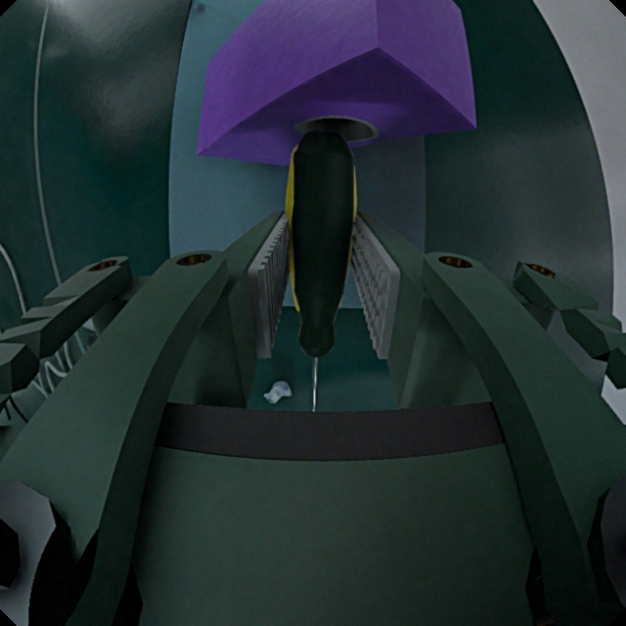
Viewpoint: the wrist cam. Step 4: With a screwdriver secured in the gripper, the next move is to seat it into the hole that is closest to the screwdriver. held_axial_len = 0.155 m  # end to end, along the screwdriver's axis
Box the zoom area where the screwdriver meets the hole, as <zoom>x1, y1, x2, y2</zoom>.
<zoom>150, 60, 460, 370</zoom>
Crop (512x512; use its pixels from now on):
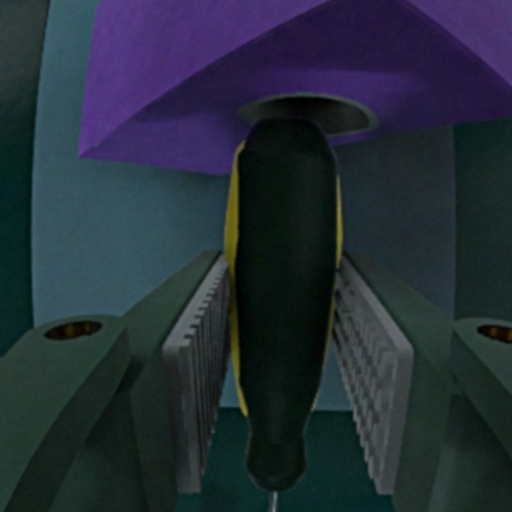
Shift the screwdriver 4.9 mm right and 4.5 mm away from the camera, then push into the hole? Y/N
No. Swing the screwdriver's rear end 9.4° towards the camera, pivoting on its leading end. Then make that move, and push it straight in.
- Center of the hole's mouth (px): (309, 117)
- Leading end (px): (287, 116)
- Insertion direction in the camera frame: [0.04, -0.97, -0.26]
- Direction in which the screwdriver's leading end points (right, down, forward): [0.03, -0.91, -0.41]
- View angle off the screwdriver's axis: 79.1°
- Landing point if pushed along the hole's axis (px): (288, 109)
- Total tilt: 9.4°
